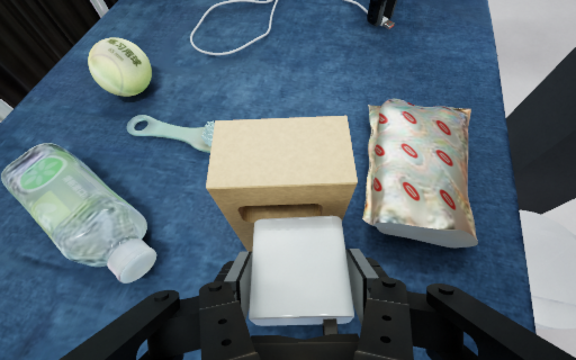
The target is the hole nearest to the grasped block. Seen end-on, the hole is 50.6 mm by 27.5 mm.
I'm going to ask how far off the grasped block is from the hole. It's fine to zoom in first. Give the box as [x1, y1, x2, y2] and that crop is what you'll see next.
[200, 150, 390, 340]
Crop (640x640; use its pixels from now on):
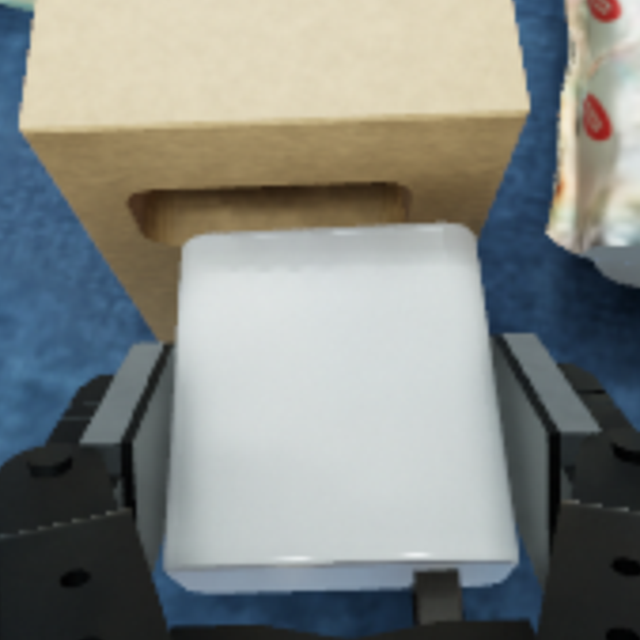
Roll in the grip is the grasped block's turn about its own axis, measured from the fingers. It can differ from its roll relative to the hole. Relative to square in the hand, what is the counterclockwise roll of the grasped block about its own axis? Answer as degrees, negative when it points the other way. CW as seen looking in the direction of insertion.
2
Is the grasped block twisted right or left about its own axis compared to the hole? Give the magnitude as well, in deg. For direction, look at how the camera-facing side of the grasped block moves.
2° left
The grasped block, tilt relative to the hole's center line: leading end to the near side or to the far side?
far side
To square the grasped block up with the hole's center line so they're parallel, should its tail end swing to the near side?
no
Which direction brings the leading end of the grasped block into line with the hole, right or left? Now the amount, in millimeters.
10.2 mm left
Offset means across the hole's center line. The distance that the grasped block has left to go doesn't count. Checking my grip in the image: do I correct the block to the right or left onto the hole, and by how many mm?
Left, 10.2 mm
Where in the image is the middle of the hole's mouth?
(271, 215)
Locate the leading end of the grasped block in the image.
(329, 259)
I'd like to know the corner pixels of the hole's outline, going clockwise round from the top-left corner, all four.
(119, 190), (415, 180), (404, 237), (147, 245)
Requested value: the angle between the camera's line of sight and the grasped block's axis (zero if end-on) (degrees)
65
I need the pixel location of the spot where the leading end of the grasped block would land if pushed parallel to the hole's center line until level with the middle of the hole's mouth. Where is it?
(327, 210)
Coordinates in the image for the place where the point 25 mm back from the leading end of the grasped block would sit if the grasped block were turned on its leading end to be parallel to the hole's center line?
(335, 405)
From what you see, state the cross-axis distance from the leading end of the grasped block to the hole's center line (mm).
10.4
